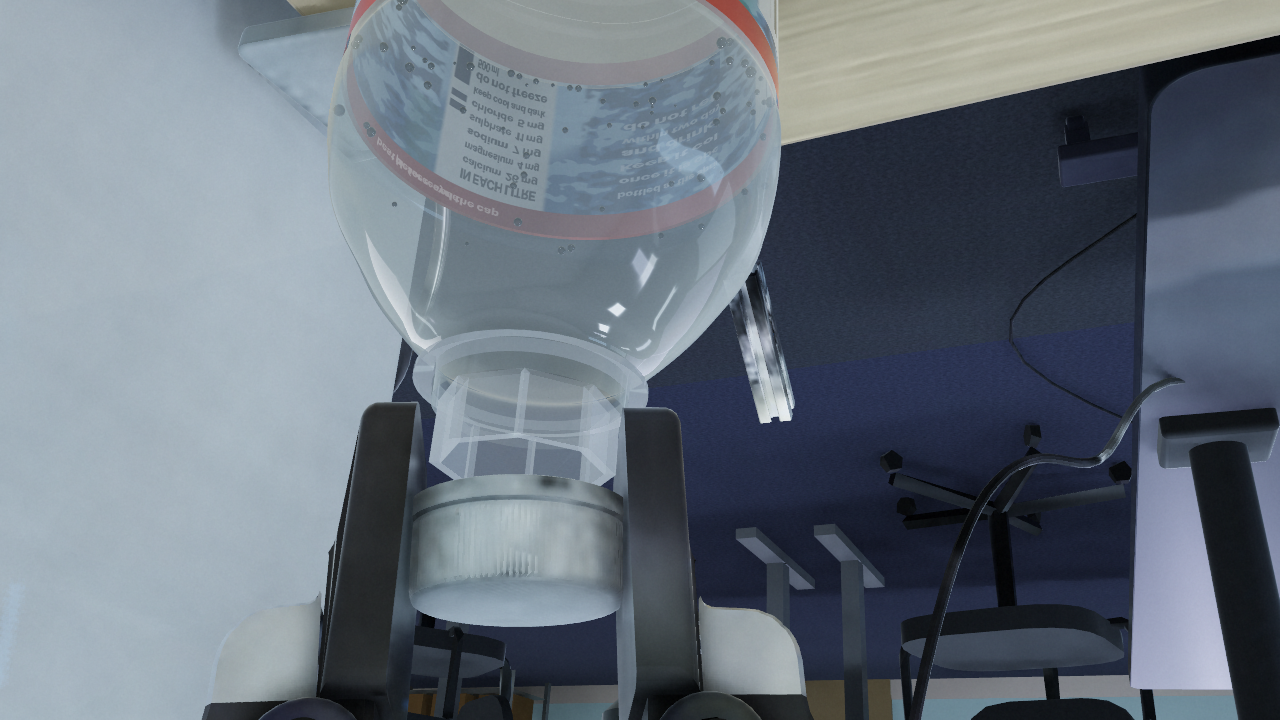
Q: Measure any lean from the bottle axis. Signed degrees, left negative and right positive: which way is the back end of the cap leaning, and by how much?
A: +4°

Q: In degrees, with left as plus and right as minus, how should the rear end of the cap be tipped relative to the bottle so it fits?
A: +4°

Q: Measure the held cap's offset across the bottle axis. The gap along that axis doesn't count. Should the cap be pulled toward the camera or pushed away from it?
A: pulled

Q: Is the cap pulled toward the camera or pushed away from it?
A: pushed

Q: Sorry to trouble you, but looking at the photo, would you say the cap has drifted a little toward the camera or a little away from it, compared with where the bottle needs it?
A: away
